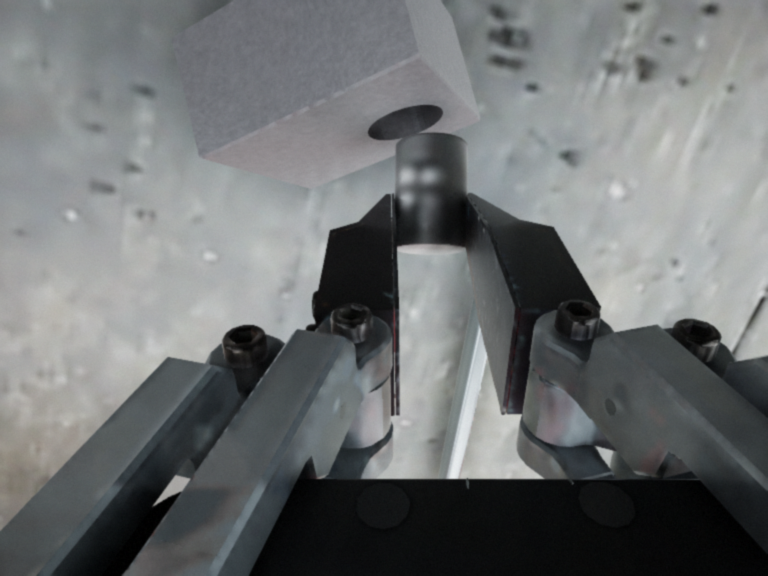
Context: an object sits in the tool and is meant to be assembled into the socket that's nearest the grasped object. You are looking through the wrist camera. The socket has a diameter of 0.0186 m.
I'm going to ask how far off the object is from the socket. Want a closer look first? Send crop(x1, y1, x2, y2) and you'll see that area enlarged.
crop(310, 80, 540, 310)
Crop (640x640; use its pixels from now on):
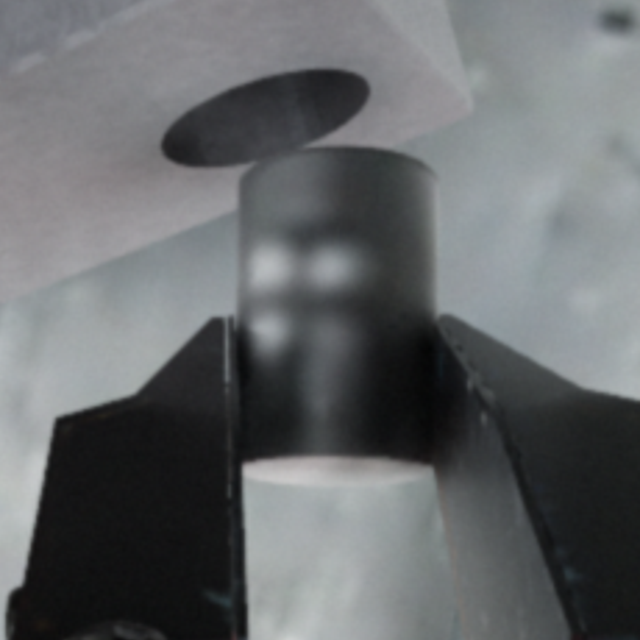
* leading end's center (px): [338, 178]
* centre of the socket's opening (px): [265, 121]
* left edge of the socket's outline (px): [162, 153]
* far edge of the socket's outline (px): [276, 156]
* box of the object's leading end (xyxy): [238, 142, 439, 209]
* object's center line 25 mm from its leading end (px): [334, 471]
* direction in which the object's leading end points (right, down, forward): [0.02, -1.00, 0.07]
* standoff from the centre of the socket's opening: 7.2 mm
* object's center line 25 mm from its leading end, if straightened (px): [415, 461]
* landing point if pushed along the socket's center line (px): [316, 98]
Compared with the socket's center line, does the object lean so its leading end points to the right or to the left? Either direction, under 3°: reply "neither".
right
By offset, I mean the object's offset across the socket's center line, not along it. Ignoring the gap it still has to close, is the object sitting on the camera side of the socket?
Yes
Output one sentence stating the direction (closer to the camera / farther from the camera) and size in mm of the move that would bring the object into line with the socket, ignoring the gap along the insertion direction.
Move it 1.6 mm farther from the camera.
